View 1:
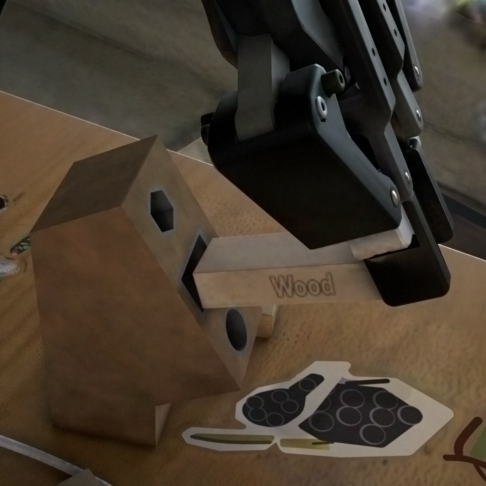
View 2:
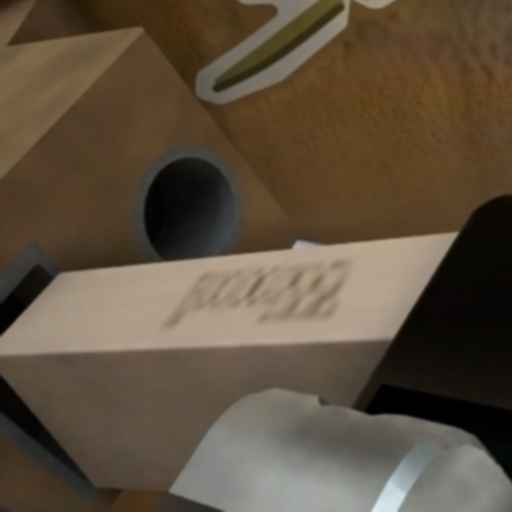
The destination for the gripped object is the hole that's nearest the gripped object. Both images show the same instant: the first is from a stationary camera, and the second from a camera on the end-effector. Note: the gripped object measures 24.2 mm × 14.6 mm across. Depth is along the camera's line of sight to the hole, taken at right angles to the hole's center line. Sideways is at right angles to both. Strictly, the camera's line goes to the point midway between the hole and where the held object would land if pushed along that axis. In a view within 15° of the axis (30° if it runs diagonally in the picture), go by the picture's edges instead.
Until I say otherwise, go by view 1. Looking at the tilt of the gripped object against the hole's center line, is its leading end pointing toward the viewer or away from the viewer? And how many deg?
toward, 6°
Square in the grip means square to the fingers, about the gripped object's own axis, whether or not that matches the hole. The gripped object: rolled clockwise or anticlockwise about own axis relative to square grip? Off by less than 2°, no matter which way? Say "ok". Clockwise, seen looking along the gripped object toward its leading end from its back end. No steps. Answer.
clockwise
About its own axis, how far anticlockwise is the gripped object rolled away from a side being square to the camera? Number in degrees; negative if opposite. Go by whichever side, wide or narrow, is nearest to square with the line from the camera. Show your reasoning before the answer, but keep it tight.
Across its leading end, its midline runs from (202, 255) to (212, 289)
Square to the camera, that would run from (206, 252) to (208, 293)
So it's rolled about 31° anticlockwise
=> +31
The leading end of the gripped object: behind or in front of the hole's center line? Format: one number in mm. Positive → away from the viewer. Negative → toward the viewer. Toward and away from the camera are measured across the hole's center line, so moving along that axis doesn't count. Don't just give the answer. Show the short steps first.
View 1: leading end at (207, 272), hole at (201, 273)
View 2: leading end at (77, 380), hole at (62, 375)
Let g be the gap along the axis, d the offset away from view 1's camera, and s the offset downward in view 1
s ≈ 0.4 mm
In view 1 it looks 2.2 mm out along the axis: 0.88 g + 0.47 d = 2.2
In view 2 it looks 0.2 mm across the axis (down is positive): -0.85 d - 0.53 s = 0.2
Solving: g = 2.8 mm, d = -0.5 mm
=> -0.5
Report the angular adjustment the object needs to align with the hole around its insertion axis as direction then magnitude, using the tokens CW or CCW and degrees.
CCW 8
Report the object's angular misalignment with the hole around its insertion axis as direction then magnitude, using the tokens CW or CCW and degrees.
CW 8
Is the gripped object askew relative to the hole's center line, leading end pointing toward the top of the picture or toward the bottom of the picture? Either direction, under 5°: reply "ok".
up
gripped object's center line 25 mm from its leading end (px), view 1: (274, 268)
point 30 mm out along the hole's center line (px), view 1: (276, 254)
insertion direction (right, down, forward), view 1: [-0.88, 0.23, 0.42]
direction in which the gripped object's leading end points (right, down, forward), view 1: [-0.94, 0.07, 0.33]
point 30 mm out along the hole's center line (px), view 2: (211, 411)
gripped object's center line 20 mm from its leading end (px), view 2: (193, 378)
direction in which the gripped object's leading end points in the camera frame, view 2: [-0.86, 0.11, 0.50]
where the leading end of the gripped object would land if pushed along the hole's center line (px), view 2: (65, 377)
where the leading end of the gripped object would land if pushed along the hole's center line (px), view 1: (200, 274)
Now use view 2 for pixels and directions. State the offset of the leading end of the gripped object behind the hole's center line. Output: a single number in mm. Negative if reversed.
+0.6
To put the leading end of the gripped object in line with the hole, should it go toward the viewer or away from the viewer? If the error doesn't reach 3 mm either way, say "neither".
neither
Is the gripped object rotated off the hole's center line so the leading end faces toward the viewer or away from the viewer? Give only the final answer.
toward
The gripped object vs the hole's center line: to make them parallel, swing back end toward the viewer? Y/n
yes
